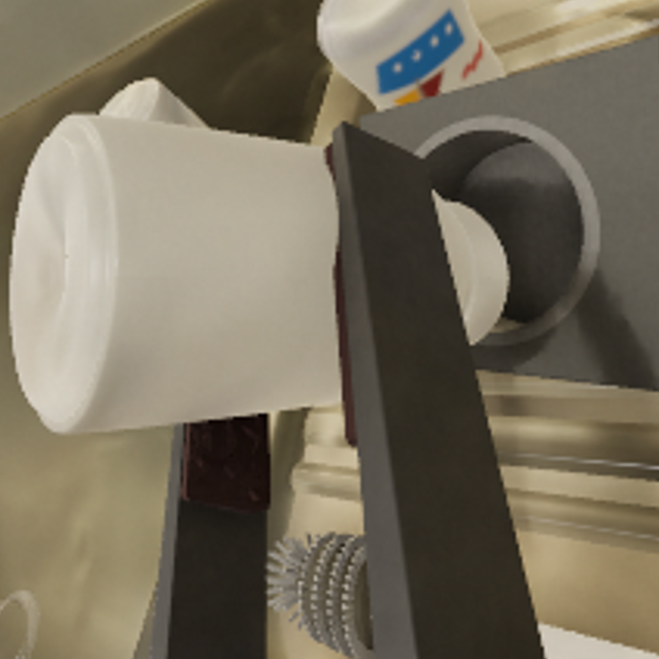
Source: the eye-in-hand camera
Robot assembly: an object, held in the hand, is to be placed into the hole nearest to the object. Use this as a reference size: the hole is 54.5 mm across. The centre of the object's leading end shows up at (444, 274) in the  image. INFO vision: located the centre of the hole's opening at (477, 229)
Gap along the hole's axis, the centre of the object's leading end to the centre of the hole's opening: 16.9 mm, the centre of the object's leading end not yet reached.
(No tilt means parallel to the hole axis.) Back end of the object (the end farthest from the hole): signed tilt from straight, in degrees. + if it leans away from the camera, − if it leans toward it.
5.2°

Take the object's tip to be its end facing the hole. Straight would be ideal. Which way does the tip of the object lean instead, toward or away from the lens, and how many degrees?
Toward the lens, 5.2°

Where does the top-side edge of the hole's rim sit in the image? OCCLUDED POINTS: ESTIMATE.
(475, 130)

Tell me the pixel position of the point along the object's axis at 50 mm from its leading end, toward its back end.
(286, 272)

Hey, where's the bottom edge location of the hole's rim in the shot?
(479, 331)

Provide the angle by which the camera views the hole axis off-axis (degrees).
30.7°

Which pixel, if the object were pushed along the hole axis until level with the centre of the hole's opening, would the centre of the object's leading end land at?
(481, 273)

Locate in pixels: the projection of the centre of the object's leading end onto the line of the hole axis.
(441, 227)

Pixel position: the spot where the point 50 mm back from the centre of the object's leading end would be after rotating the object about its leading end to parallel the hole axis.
(301, 278)

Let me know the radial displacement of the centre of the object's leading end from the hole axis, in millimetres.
11.9 mm
